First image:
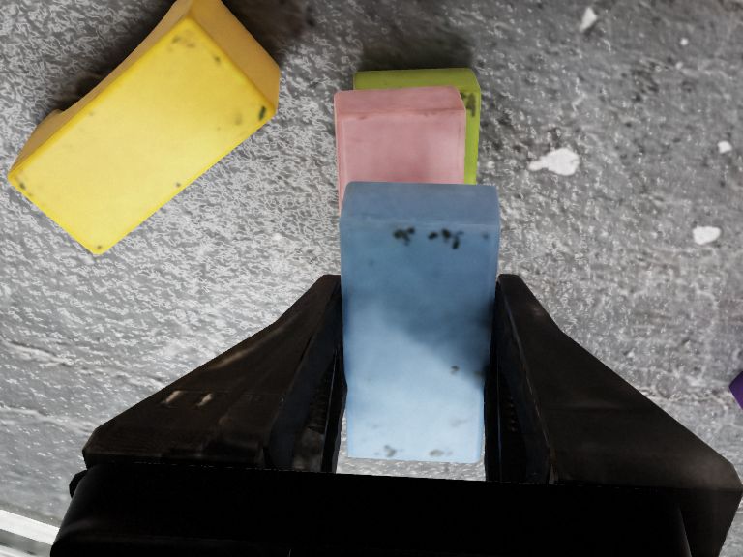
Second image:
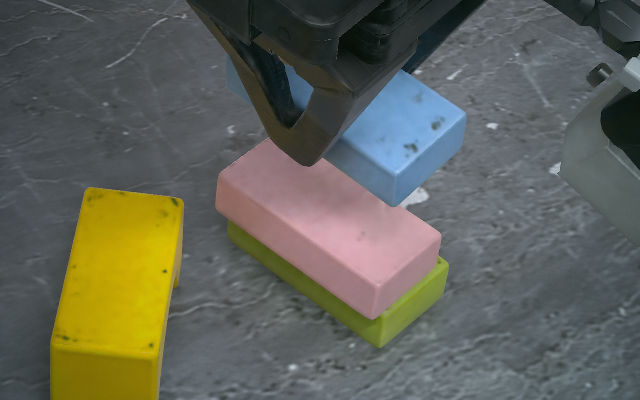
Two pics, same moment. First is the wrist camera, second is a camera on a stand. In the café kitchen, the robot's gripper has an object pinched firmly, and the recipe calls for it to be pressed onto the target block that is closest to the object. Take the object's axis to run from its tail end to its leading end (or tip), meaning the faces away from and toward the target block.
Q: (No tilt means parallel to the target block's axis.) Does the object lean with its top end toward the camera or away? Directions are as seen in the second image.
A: toward
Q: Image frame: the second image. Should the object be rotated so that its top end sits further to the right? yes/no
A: yes
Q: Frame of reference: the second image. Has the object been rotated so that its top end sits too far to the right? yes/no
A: no
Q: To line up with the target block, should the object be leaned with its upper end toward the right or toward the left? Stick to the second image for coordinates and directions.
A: Its upper end should be leaned toward the right.
